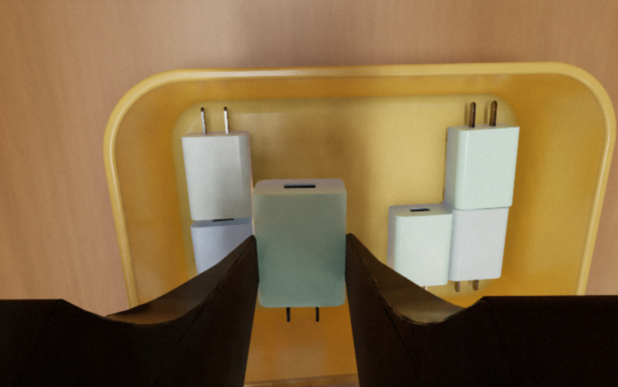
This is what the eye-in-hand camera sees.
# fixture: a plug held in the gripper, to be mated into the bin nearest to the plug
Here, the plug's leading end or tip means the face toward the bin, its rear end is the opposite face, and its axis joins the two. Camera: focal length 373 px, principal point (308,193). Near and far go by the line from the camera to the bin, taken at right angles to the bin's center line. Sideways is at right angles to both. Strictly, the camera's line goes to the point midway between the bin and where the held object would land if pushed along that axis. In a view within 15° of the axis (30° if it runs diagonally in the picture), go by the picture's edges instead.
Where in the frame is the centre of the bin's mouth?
(370,243)
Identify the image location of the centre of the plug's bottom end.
(301,230)
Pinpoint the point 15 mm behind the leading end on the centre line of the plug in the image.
(300,244)
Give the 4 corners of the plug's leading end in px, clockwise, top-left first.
(261,179), (339,177), (338,278), (266,279)
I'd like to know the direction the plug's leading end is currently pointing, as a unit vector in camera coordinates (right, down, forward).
[0.00, -0.28, 0.96]
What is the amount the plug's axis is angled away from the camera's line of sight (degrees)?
22 degrees
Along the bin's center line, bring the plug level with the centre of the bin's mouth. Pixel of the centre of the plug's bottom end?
(300,222)
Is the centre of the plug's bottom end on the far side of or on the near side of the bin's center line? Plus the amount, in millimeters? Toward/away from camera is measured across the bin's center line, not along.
near side, 23.4 mm
